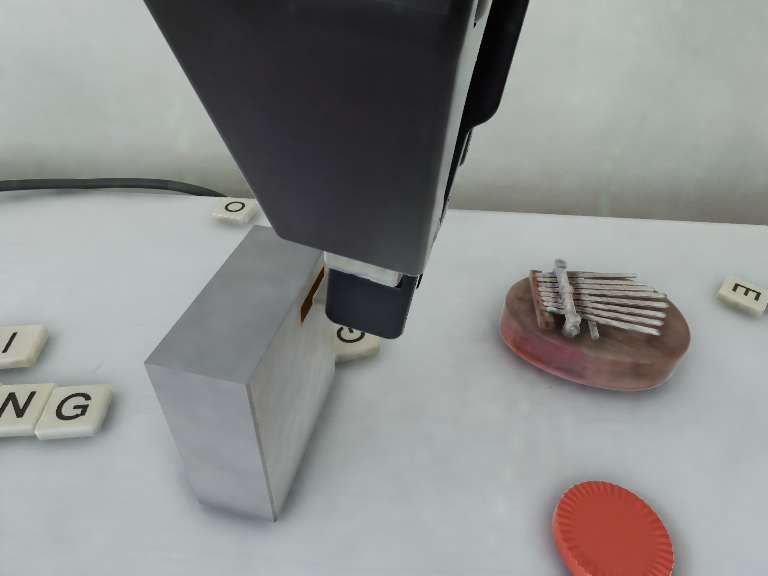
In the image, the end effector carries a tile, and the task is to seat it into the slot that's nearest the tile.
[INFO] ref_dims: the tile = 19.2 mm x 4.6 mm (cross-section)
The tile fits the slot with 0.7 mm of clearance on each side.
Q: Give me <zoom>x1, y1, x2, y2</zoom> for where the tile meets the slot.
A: <zoom>270, 210, 400, 340</zoom>
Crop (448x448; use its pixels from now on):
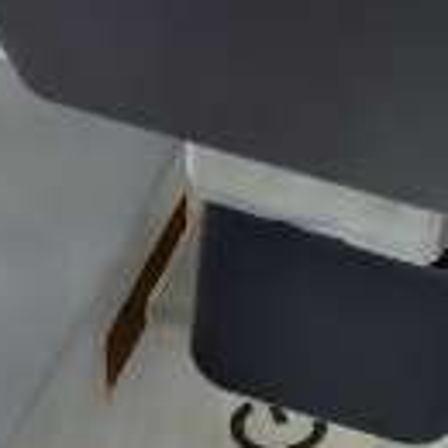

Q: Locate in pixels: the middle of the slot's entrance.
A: [149, 288]

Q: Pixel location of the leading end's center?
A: [183, 249]

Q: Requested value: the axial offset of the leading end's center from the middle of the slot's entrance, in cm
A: 0.16

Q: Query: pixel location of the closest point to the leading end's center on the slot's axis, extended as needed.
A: [167, 291]

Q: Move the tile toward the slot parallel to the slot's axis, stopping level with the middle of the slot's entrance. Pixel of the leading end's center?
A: [164, 246]

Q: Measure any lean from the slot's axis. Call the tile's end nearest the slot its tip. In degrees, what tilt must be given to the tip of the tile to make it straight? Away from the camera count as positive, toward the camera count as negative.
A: -3°

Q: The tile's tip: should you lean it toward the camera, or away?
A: toward

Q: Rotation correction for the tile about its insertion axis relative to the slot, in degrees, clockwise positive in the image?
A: +5

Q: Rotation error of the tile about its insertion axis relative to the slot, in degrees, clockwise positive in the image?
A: -5

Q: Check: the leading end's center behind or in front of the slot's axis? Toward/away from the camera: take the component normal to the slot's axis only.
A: behind

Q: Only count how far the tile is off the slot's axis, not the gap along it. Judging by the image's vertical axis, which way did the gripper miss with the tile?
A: Up
